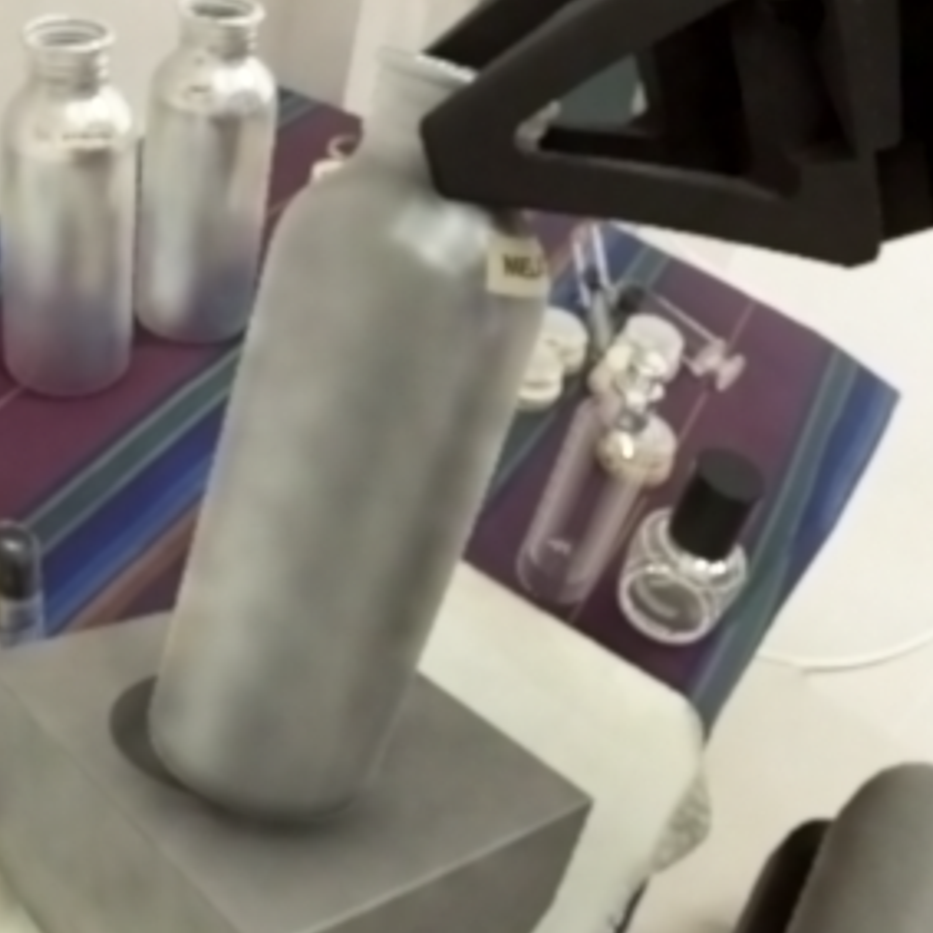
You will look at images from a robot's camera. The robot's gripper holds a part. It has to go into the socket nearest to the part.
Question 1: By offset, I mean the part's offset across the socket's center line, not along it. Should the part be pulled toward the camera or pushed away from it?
pushed
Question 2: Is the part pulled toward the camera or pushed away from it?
pulled
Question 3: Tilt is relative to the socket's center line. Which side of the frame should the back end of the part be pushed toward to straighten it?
Left
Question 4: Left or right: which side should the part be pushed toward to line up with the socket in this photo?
left
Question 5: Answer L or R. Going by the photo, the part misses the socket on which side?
R
